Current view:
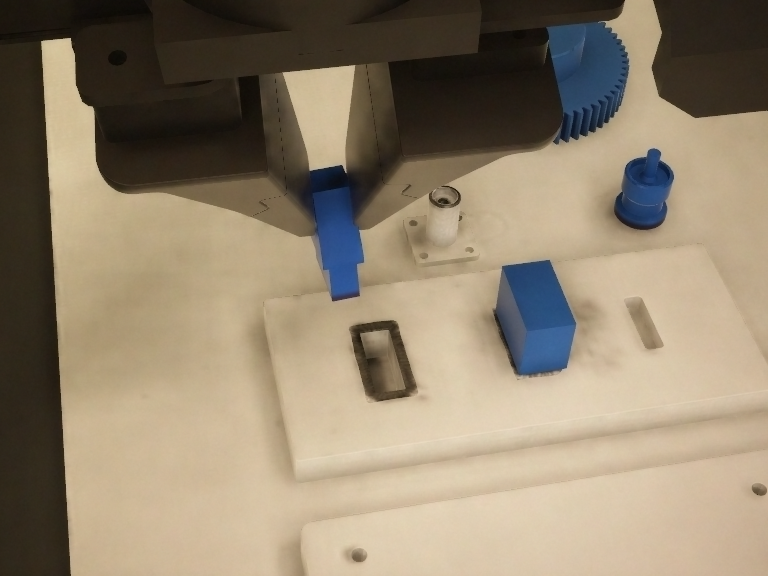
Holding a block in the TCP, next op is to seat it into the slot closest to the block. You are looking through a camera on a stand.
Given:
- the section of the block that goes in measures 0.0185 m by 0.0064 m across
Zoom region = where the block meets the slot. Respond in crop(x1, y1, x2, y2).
crop(140, 90, 530, 480)
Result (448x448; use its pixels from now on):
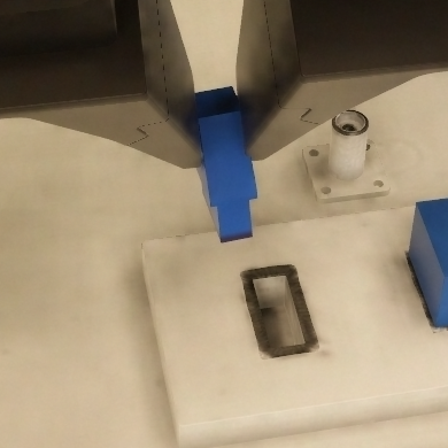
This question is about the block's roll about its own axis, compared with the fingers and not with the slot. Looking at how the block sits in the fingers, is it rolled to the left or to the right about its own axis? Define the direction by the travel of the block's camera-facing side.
right
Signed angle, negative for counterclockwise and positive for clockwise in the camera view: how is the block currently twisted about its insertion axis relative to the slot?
-2°
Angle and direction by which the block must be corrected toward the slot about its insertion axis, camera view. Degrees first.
2° clockwise
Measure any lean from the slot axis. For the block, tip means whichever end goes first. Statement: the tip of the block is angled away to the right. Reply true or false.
true
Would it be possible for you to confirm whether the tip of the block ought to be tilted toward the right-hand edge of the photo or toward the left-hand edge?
It ought to be tilted toward the left-hand edge.
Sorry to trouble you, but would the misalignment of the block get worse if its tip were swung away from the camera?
No
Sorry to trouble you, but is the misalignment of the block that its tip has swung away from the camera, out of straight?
No
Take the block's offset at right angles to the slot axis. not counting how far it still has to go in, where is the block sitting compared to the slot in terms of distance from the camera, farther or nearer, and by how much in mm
farther, 10.3 mm
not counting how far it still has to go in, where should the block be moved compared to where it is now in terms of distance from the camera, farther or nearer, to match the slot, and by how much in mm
nearer, 10.3 mm
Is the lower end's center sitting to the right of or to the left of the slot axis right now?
left
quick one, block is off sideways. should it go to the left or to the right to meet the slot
to the right
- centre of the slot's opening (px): (278, 309)
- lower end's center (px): (227, 214)
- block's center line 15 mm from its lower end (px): (220, 152)
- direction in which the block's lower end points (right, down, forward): [0.07, 0.81, 0.58]
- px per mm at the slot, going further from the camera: 3.7
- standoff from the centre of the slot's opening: 0.0170 m
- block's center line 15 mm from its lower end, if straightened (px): (228, 161)
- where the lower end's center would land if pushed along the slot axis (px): (226, 270)
